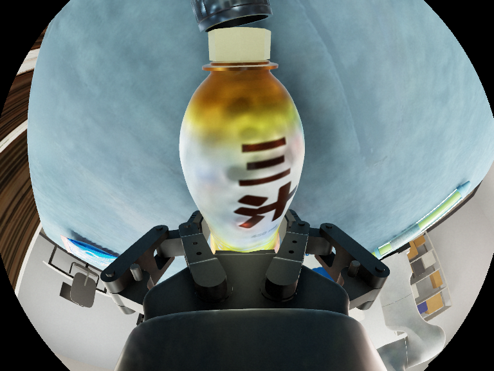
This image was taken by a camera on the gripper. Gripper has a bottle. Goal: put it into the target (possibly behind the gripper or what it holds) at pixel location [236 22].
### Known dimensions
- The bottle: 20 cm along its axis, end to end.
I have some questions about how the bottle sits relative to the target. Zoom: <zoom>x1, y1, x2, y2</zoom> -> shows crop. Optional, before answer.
<zoom>170, 0, 380, 210</zoom>
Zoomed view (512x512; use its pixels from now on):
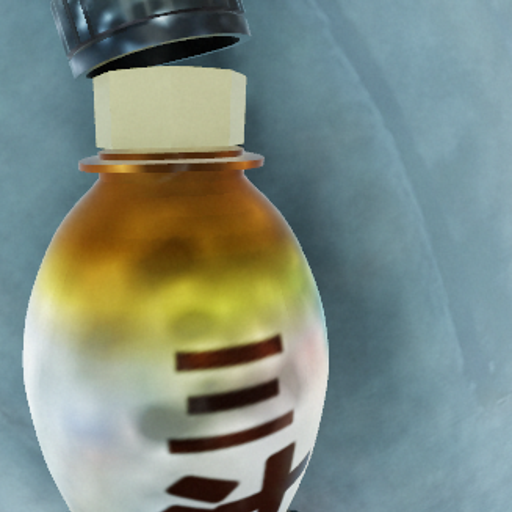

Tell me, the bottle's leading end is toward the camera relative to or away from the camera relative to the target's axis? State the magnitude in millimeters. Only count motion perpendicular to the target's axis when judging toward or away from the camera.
Toward, 2.2 mm

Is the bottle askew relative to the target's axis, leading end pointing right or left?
Right
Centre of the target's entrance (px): (162, 55)
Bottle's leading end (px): (169, 72)
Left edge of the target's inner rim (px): (86, 77)
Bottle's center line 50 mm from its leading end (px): (174, 323)
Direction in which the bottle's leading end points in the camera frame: [0.00, -0.71, -0.70]
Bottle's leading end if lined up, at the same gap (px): (168, 74)
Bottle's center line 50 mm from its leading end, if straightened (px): (231, 316)
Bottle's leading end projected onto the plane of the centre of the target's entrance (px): (163, 53)
